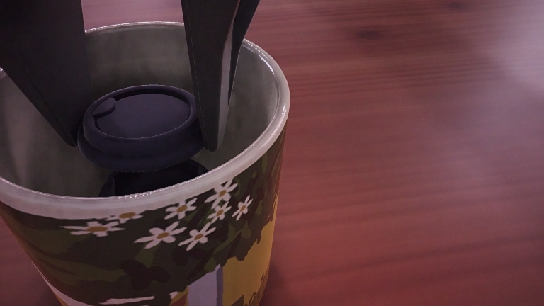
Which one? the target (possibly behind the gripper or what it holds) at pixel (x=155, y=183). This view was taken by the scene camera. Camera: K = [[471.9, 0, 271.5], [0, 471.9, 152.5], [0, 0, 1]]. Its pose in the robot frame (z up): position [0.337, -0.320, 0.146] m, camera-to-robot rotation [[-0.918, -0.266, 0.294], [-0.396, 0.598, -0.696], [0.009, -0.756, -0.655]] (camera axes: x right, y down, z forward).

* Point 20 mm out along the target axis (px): (144, 131)
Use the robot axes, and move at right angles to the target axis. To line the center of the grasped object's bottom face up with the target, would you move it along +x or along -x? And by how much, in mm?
1.3 mm -x
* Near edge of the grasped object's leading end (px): (155, 170)
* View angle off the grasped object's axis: 57.9 degrees
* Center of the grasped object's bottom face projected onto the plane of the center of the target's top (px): (156, 177)
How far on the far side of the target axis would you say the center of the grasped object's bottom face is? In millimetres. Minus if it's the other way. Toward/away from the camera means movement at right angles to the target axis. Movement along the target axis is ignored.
2.6
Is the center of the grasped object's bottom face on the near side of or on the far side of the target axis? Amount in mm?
2.6 mm to the far side
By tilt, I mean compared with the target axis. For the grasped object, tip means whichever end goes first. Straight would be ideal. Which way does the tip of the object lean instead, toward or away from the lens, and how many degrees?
Toward the lens, 5.0°
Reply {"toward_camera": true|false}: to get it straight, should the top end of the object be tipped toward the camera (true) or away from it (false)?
{"toward_camera": true}
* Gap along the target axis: 17.3 mm
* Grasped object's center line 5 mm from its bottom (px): (144, 117)
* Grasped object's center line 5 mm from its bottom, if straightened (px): (143, 118)
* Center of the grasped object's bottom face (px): (146, 133)
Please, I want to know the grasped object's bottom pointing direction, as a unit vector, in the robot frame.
[-0.03, 0.09, -1.00]
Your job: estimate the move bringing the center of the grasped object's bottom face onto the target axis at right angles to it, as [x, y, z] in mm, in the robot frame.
[-1.3, 2.3, 0.0]
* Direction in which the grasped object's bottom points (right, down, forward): [-0.01, 0.81, 0.58]
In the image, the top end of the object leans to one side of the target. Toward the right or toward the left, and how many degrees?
Toward the right, 1.9°
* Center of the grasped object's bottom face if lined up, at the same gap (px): (146, 139)
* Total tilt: 5.4 degrees
